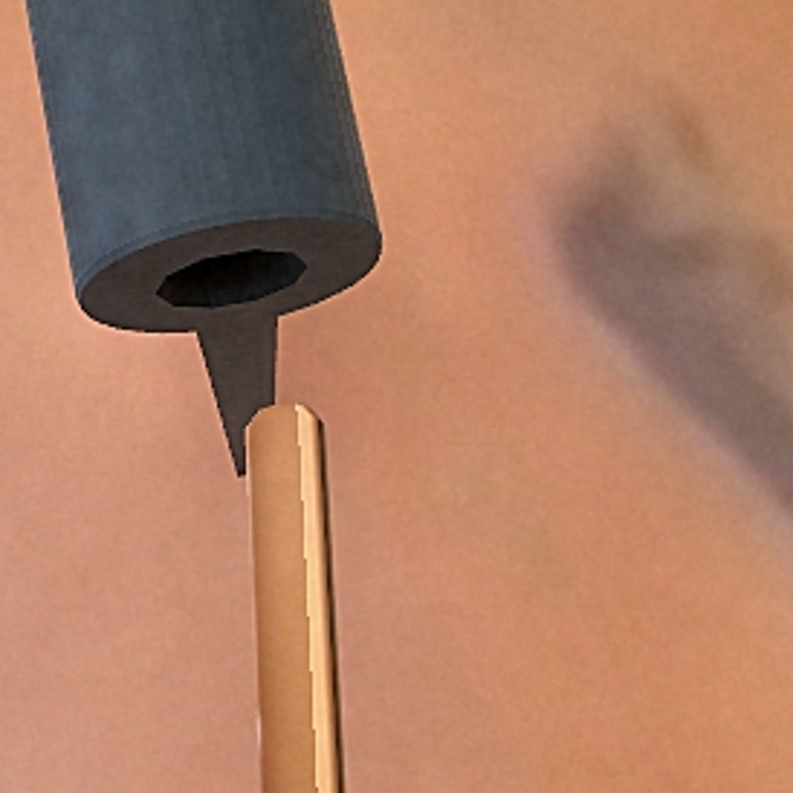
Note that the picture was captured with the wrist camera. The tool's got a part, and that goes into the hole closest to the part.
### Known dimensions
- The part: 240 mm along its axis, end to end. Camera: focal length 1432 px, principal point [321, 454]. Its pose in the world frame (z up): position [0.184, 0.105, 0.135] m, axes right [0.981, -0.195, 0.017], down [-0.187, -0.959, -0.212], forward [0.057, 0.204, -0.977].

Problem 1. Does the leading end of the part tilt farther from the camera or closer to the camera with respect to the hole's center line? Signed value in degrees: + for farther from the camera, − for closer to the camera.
7
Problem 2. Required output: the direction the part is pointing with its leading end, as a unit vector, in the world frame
[0.14, 0.98, -0.11]
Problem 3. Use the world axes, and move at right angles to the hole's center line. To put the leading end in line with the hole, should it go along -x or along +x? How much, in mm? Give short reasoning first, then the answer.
Move right ≈ -1.8 mm, along [1.00, 0.00, 0.03]
Move farther from the camera ≈ -6.9 mm, along [0.03, 0.00, -1.00]
x: -1.8 × 1.0 + -6.9 × 0.03 = -2.0 mm
Answer: -x, 2.0 mm
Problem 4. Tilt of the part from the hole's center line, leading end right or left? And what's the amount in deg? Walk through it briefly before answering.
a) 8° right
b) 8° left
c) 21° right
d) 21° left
Leading end at [284, 415]
20 mm back along its center line: [298, 693]
If it were straight, that would be at [339, 691]
The difference has a component of 40.9 px left
At about 14.67 px/mm, that's 40.9 / 14.67 = 2.8 mm
Its back end leans asin(2.8 / 20) = 8° that way, so its leading end points right
Answer: a
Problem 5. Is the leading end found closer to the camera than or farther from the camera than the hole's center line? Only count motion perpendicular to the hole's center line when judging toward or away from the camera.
farther
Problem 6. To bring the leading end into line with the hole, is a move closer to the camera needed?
yes
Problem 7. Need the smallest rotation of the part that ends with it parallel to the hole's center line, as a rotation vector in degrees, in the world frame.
[6, 0, 8]
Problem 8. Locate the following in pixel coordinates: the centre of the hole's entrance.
[232, 280]
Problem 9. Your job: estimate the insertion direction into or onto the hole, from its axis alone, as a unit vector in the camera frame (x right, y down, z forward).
[-0.19, -0.96, 0.20]
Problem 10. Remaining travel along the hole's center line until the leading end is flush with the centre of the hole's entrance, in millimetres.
8.3 mm
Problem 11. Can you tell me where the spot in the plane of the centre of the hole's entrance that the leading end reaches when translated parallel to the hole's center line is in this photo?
[263, 306]
